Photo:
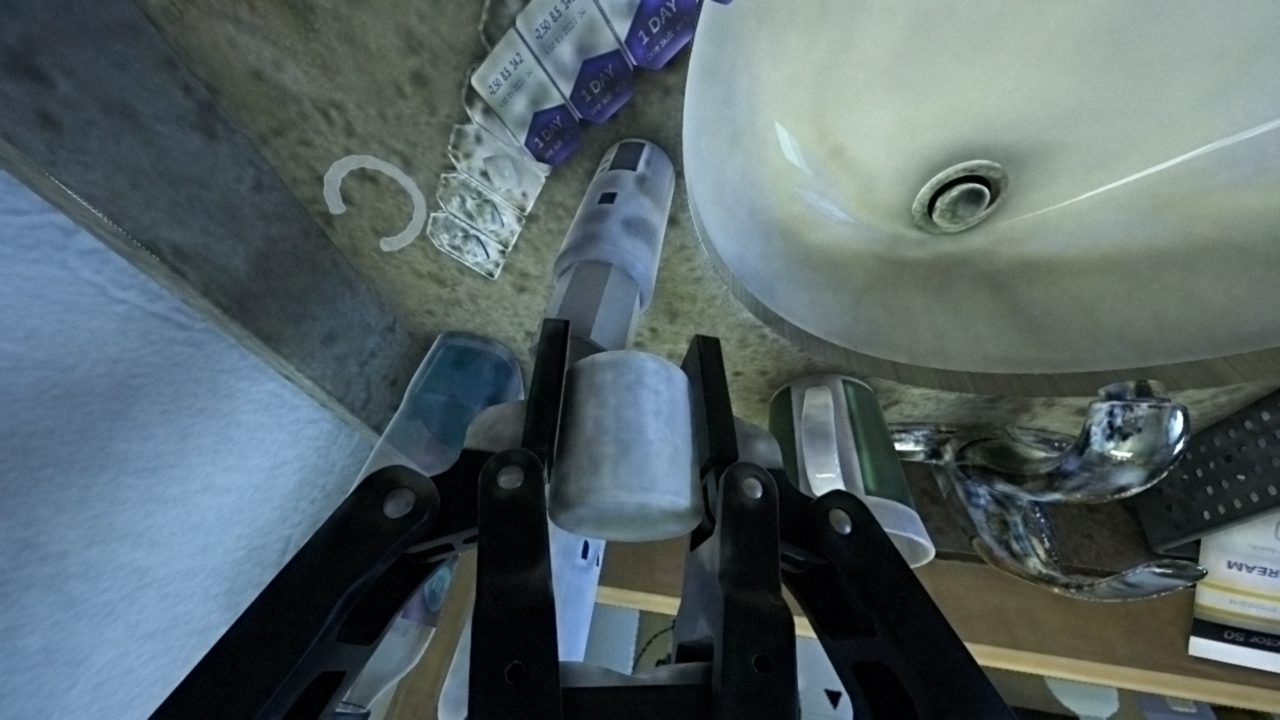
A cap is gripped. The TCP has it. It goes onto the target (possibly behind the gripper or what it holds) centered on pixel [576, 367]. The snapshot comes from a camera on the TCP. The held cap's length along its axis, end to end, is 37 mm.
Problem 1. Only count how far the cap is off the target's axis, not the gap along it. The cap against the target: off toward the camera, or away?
toward the camera
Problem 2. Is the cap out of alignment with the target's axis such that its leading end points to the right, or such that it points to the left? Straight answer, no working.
Left
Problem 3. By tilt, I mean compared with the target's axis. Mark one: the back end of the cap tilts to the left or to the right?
right
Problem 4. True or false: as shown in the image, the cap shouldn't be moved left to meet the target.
False
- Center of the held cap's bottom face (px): x=626, y=386
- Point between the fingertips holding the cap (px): x=628, y=346
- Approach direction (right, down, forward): [0.15, -0.77, 0.62]
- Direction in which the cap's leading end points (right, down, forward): [0.00, -0.79, 0.61]
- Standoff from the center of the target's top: 7.7 mm
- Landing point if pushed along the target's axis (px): x=631, y=364
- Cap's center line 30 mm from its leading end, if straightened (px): x=603, y=492
